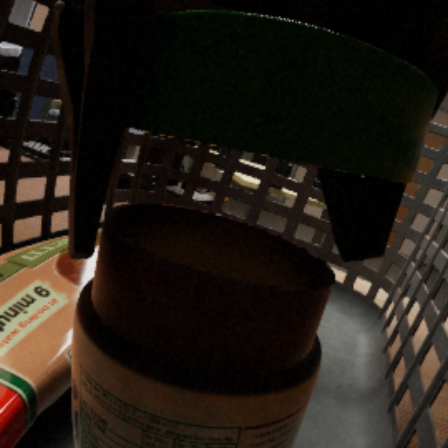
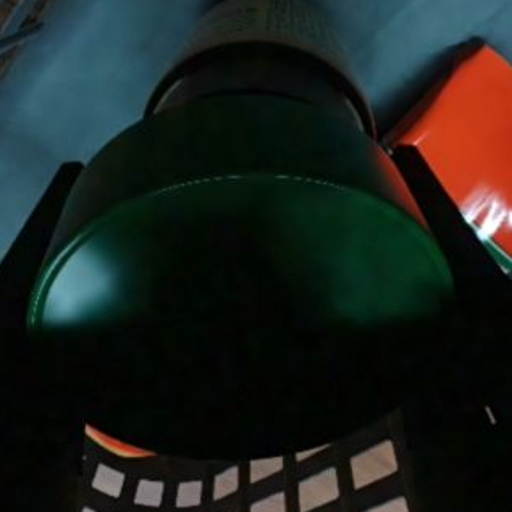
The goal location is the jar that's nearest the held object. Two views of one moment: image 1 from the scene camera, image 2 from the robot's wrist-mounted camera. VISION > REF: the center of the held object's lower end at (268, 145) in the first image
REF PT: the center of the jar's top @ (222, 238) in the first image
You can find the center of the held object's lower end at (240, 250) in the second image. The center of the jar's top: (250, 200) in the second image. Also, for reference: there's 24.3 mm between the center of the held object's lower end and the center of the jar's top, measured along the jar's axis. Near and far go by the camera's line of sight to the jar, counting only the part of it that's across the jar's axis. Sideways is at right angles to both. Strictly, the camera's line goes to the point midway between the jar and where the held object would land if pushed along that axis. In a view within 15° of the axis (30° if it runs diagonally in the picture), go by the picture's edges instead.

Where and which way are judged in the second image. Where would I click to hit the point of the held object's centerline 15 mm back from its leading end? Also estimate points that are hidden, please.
(244, 316)
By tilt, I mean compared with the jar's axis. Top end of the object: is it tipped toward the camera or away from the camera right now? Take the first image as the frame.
toward
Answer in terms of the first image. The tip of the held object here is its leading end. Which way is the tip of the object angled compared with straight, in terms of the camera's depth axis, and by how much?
Away from the camera, 3°
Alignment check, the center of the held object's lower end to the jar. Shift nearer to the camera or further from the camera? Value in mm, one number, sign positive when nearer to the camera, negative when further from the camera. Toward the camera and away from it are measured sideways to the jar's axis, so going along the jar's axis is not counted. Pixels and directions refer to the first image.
-6
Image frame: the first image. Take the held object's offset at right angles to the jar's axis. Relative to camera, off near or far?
Near
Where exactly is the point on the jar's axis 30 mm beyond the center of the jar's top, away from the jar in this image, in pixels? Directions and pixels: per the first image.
(265, 118)
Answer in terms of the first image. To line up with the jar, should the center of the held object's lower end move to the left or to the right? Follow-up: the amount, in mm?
3 mm left
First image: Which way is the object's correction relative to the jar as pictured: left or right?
Left
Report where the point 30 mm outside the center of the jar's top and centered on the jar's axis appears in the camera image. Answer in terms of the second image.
(239, 299)
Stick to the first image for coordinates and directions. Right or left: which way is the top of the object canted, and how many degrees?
Left, 7 degrees
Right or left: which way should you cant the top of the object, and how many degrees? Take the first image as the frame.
Right, 7 degrees
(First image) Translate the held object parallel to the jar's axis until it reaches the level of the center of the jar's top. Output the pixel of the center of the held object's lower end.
(233, 248)
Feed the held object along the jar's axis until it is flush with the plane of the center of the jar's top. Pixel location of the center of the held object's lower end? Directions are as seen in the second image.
(249, 177)
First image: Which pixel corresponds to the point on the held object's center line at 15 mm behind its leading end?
(287, 80)
